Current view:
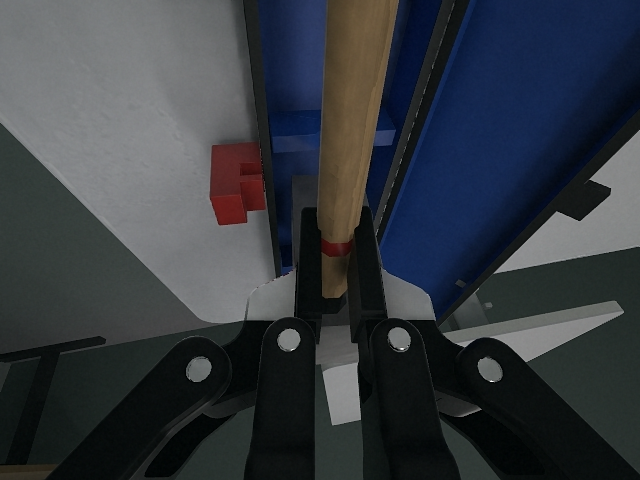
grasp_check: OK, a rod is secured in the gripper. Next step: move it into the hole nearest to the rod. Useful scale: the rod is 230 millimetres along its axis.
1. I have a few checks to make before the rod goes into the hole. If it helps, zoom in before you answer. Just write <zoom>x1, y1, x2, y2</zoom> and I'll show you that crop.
<zoom>260, 210, 420, 370</zoom>
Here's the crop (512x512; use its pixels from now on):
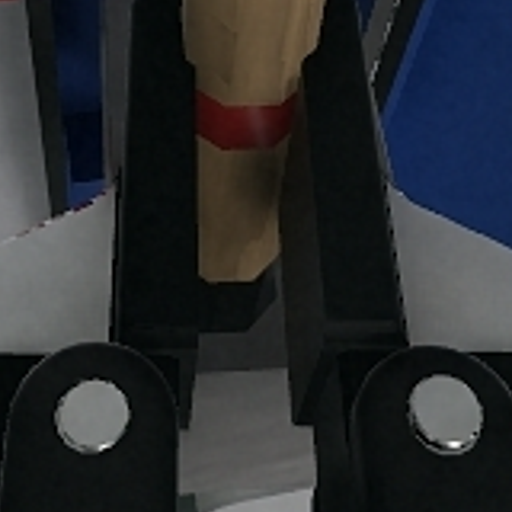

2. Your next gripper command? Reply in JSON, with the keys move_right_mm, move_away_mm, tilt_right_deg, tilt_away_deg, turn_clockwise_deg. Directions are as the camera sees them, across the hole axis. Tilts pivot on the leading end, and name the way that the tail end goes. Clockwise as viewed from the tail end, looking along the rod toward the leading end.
{"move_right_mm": -0.2, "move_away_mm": 0.1, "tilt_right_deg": 3, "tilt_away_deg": -8, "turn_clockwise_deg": 0}

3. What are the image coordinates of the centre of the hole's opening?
(216, 277)

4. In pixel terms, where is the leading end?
(224, 241)

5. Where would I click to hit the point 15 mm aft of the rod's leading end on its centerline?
(234, 156)

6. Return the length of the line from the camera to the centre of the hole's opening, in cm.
12.5 cm

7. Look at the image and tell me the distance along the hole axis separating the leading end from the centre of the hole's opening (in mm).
9.6

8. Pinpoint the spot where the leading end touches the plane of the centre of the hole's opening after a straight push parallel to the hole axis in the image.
(217, 278)
